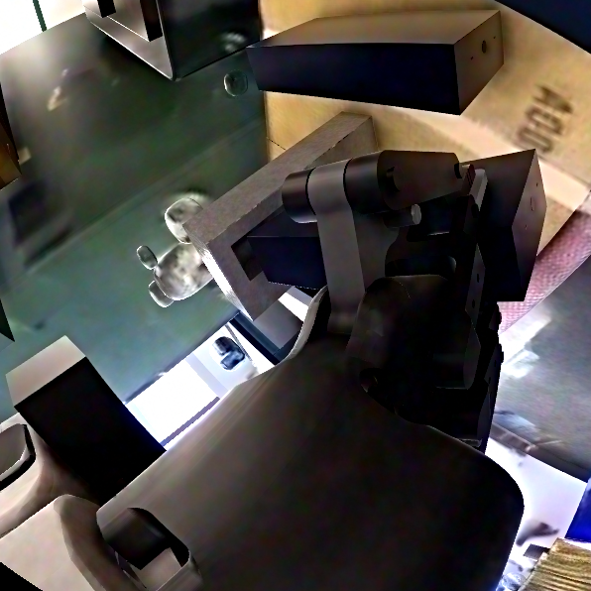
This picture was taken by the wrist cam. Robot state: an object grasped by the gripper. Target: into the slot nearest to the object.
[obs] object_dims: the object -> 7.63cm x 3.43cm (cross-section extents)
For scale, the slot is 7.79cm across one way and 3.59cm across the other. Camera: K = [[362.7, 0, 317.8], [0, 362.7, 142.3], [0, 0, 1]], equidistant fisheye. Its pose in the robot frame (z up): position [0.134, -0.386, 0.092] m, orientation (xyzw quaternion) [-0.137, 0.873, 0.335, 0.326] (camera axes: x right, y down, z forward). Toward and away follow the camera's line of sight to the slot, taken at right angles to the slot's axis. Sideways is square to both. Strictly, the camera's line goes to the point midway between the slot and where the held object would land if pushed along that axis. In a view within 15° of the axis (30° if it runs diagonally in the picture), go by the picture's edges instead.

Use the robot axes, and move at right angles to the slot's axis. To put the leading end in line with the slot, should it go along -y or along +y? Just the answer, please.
+y
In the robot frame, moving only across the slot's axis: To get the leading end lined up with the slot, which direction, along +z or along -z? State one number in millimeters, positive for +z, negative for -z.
3.4
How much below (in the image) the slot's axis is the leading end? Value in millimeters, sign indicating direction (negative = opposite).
-5.2
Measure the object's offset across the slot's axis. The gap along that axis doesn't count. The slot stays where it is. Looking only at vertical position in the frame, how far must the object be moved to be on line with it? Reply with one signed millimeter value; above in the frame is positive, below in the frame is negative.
-5.2 mm
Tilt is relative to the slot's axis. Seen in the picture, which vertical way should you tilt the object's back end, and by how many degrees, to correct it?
Down, 18°
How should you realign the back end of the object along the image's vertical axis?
Tilt it down
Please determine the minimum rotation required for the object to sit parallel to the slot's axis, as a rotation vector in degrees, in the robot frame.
[-4, 10, -17]
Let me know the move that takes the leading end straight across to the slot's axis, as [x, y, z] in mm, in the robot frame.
[-1.6, 4.1, 3.4]
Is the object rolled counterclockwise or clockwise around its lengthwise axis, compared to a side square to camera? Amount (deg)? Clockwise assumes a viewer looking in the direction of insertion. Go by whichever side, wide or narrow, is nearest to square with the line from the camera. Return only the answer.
29° counterclockwise
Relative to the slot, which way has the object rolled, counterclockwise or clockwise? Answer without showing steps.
clockwise
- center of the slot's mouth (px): (281, 230)
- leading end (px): (296, 230)
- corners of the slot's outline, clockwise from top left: (230, 246), (311, 181), (322, 217), (250, 281)
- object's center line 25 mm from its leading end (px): (322, 230)
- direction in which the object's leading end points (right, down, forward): [-0.71, 0.19, 0.68]
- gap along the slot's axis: 15.0 mm
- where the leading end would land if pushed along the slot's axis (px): (282, 223)
